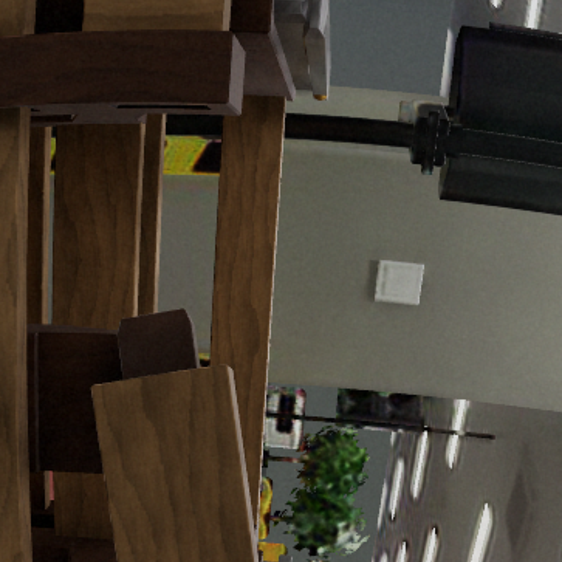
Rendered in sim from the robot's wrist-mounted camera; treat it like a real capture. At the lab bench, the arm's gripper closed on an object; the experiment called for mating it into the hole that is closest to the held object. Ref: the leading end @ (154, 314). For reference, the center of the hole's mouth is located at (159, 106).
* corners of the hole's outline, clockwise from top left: (111, 105), (202, 105), (207, 109), (119, 108)
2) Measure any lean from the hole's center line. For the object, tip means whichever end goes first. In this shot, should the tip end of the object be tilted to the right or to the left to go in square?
It should be tilted to the right.
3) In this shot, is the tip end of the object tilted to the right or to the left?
It's tilted to the left.
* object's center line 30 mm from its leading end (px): (179, 495)
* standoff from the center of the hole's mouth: 34.5 mm
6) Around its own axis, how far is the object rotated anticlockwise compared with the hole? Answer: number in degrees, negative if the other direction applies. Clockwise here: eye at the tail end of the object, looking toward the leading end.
-1
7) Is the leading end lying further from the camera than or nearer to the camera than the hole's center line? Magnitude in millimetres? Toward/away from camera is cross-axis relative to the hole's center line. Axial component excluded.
Hard to tell from this view: somewhere between 11.0 mm nearer and 0.0 mm. A closer look or another angle would help.
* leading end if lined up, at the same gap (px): (150, 310)
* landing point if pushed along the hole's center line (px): (163, 104)
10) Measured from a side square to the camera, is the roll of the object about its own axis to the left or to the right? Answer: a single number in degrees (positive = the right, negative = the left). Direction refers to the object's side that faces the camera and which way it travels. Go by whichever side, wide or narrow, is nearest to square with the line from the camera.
-9
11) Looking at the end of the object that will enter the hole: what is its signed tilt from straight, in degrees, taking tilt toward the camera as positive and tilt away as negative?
-15°
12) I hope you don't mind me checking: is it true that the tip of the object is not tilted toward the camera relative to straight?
Yes
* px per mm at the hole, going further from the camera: 0.6
